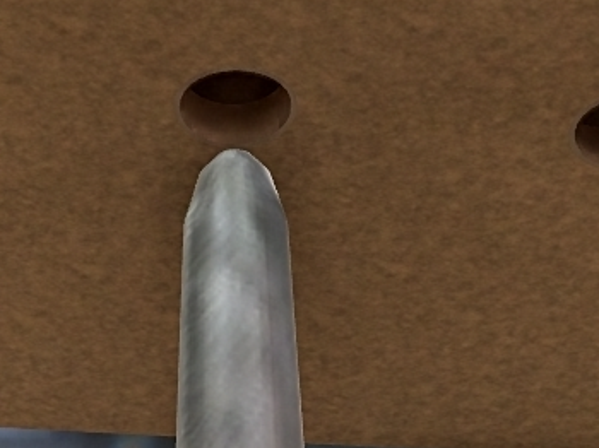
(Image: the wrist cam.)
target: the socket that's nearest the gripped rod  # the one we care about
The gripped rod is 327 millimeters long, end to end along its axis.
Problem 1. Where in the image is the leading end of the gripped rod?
(234, 159)

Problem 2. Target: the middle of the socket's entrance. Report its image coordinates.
(235, 108)

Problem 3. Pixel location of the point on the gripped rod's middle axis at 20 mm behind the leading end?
(237, 258)

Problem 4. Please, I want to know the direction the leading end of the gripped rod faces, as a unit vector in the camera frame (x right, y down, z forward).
[0.00, -0.65, 0.76]

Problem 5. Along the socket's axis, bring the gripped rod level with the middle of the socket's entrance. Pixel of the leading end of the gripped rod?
(233, 111)

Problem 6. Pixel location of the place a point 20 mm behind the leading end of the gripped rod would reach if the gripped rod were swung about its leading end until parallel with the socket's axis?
(236, 243)

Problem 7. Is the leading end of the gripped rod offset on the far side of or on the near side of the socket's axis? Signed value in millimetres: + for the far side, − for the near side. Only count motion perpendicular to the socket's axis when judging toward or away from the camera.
+0.5

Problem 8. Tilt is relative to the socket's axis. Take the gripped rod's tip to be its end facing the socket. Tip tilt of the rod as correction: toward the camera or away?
As correction, the tip should be tilted 8° away from the camera.
